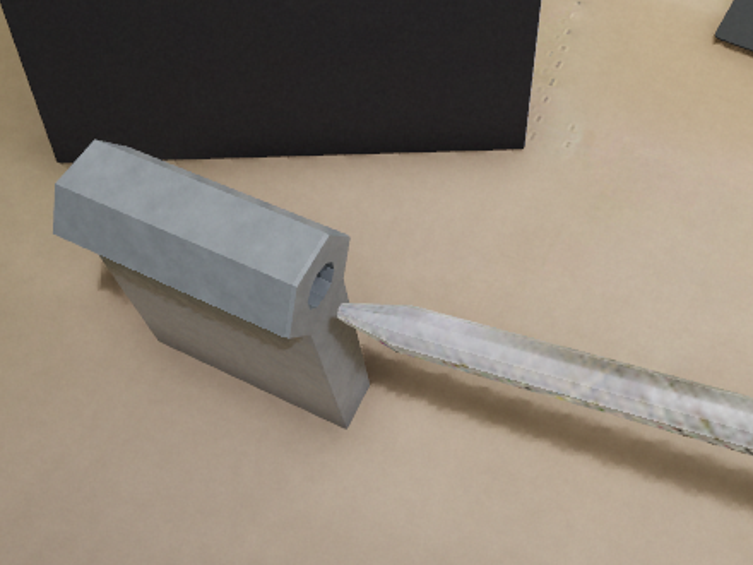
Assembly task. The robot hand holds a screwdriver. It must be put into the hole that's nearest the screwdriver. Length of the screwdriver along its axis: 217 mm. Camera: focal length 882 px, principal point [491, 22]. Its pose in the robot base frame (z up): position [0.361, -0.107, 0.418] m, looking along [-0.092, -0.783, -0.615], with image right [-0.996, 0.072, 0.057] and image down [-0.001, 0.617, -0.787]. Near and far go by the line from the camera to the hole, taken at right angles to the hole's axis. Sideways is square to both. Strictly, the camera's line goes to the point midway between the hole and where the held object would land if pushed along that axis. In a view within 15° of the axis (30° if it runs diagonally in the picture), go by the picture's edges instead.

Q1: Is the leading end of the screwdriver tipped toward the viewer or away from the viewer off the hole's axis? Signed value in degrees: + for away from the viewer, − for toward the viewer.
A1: 7
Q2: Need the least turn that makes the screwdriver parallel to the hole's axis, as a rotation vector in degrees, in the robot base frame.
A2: [-4, -8, -3]
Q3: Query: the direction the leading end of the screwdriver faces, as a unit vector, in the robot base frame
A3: [0.90, -0.41, -0.16]
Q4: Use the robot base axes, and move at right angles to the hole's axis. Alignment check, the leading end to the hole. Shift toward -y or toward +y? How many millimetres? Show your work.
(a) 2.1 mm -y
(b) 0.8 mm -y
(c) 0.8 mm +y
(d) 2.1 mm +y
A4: Move toward the bottom of the picture ≈ -1.8 mm, along [0.40, 0.77, -0.49]
Move away from the viewer ≈ 1.7 mm, along [-0.23, -0.44, -0.87]
y: -1.8 × 0.77 + 1.7 × -0.44 = -2.1 mm
=> a
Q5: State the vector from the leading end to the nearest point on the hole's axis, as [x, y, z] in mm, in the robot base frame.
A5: [-1.1, -2.2, -0.6]
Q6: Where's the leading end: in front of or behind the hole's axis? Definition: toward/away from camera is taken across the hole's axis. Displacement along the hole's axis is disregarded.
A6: in front
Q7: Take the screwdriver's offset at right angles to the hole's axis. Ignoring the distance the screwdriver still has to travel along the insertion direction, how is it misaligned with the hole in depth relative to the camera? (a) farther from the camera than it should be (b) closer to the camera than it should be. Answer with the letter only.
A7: b
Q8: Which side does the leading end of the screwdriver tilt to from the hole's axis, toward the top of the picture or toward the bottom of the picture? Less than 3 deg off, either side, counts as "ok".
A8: down
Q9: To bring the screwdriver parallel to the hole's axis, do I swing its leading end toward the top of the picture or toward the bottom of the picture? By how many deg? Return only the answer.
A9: 7 deg up
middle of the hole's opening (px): [321, 285]
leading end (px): [341, 311]
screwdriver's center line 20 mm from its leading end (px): [492, 352]
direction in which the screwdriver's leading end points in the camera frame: [-0.93, -0.13, 0.34]
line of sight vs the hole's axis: 70 deg
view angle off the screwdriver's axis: 65 deg
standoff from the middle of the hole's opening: 4.4 mm
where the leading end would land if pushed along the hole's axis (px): [310, 297]
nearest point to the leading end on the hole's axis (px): [351, 298]
